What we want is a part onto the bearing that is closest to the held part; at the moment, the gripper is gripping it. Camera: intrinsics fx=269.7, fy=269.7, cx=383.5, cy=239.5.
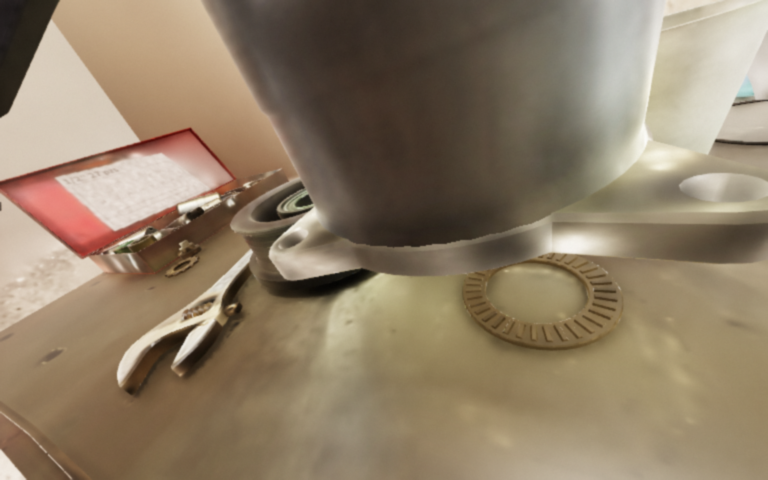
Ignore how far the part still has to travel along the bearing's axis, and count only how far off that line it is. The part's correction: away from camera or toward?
Toward the camera.

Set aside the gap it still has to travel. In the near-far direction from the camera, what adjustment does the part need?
Move it nearer the camera.

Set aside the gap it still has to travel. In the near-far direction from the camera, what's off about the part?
It's too far from the camera.

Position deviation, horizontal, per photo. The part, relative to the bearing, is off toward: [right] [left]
Left

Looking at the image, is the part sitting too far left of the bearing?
Yes

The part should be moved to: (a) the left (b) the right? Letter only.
b

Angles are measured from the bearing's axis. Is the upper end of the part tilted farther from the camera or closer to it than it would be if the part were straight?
closer
